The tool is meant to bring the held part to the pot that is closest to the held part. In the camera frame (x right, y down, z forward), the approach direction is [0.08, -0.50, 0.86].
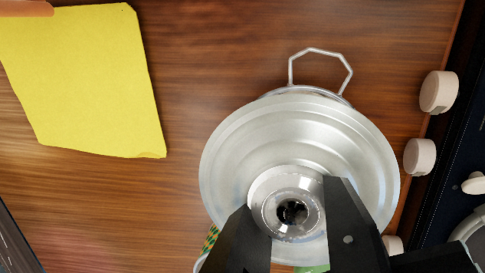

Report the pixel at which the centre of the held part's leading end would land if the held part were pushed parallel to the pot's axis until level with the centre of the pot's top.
(295, 138)
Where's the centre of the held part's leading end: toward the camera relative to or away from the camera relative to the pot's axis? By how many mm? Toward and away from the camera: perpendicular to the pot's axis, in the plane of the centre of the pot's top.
Toward, 15 mm
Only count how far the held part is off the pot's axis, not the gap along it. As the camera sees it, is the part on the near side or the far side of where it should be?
the near side
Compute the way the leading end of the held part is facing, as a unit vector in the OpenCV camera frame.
[0.14, -0.50, 0.85]
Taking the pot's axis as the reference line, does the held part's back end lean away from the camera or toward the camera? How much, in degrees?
0°
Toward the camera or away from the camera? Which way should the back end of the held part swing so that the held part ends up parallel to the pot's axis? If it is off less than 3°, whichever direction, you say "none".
none
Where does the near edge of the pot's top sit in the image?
(298, 84)
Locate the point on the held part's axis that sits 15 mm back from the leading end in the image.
(292, 211)
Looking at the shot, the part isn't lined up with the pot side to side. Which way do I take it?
Right
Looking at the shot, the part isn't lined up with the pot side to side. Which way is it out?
Left
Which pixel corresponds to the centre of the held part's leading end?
(294, 192)
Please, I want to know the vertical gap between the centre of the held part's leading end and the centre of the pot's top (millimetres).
69 mm
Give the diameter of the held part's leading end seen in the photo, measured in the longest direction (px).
200 px
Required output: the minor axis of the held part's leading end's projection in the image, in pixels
170 px
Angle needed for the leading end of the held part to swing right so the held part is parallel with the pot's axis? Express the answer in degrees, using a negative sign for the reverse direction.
-4
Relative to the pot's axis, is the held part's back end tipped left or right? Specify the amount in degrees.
Left, 4°
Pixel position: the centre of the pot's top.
(297, 158)
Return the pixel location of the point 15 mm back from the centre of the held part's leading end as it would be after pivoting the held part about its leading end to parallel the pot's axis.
(294, 211)
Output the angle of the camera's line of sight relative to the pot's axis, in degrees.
25°
